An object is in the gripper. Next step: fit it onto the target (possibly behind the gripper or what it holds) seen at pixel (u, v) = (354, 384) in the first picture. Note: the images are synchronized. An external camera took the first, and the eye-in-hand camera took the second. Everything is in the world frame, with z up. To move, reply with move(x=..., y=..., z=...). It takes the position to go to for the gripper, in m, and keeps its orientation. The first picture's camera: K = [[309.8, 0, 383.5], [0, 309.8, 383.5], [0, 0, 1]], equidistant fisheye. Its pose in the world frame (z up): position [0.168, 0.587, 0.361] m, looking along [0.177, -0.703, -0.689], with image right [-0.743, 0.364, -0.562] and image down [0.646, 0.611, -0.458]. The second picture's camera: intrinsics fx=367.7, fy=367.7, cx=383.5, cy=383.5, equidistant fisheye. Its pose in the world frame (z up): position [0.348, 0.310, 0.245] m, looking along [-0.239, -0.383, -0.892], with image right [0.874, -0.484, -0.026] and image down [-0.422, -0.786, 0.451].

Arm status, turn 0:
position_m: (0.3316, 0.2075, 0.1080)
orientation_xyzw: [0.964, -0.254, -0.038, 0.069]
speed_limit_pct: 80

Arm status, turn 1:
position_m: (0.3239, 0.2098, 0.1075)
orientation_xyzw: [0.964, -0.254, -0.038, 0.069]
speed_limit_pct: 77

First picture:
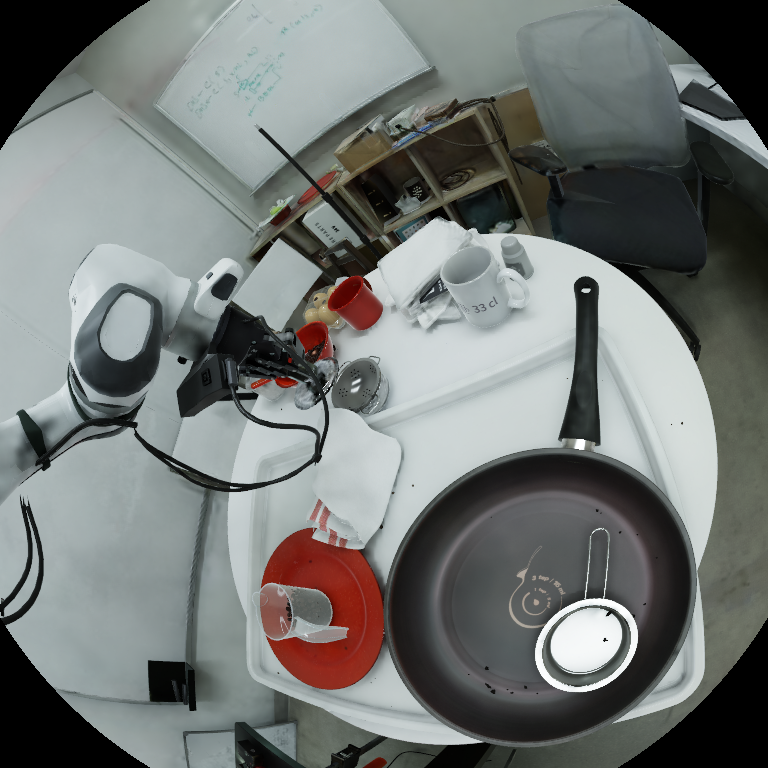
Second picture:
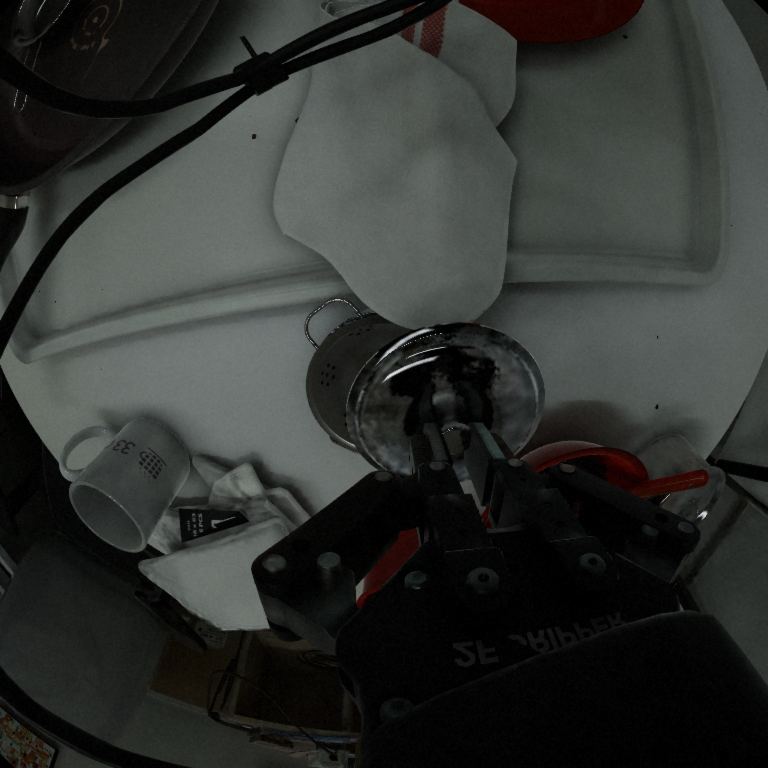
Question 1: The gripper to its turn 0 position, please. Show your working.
Now at (0.3239, 0.2098, 0.1075)
Move by (0.0077, -0.0023, 0.0005)
x: 0.3239 + 0.0077 = 0.3316
y: 0.2098 - 0.0023 = 0.2075
z: 0.1075 + 0.0005 = 0.1080
Answer: move(x=0.3316, y=0.2075, z=0.1080)

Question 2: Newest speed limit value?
77%

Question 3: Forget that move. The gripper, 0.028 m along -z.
move(x=0.3239, y=0.2098, z=0.0795)
